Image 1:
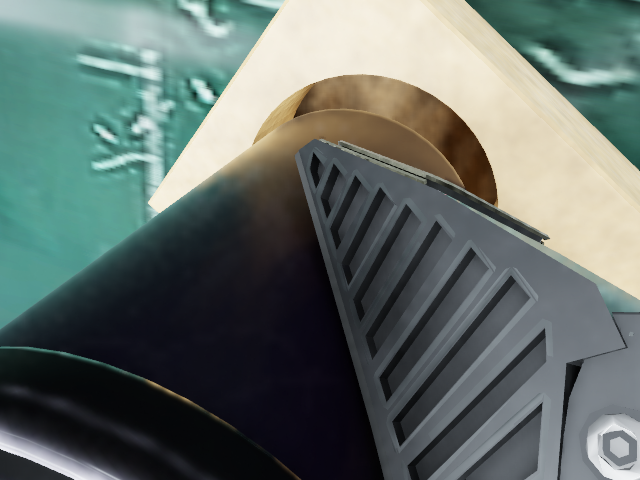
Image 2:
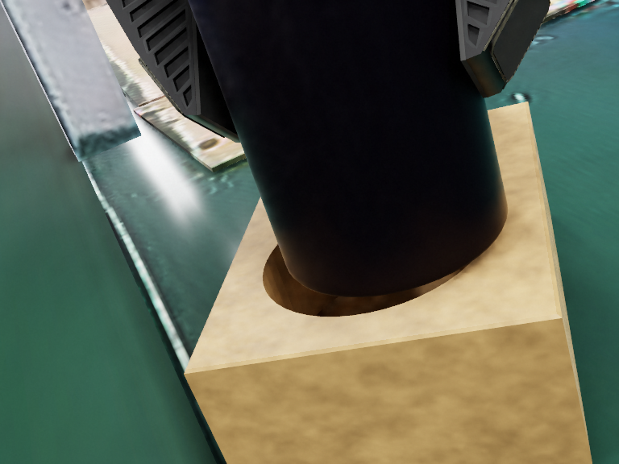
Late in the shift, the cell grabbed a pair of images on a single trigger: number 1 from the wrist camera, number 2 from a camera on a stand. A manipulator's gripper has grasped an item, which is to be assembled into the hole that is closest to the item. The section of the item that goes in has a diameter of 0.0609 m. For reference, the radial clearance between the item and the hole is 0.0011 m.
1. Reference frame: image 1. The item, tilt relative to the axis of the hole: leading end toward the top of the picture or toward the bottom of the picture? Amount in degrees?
1 degree up
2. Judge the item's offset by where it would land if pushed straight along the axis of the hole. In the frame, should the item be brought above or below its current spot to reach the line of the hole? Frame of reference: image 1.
Above
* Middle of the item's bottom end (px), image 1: [349, 230]
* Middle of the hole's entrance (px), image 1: [362, 206]
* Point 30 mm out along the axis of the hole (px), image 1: [325, 264]
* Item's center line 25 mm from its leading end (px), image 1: [316, 281]
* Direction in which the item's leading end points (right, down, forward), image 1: [0.32, -0.45, 0.84]
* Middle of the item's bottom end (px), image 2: [394, 231]
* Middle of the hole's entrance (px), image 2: [372, 244]
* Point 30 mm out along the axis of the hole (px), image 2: [341, 146]
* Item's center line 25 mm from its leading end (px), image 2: [370, 148]
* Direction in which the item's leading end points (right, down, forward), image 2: [0.29, 0.84, 0.45]
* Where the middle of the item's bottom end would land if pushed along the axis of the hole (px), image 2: [396, 237]
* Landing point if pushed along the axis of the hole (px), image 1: [351, 226]
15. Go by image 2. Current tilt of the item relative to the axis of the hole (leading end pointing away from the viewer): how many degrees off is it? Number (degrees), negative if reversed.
0
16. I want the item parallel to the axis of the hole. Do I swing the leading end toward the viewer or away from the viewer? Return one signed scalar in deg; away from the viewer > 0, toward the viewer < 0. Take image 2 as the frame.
0
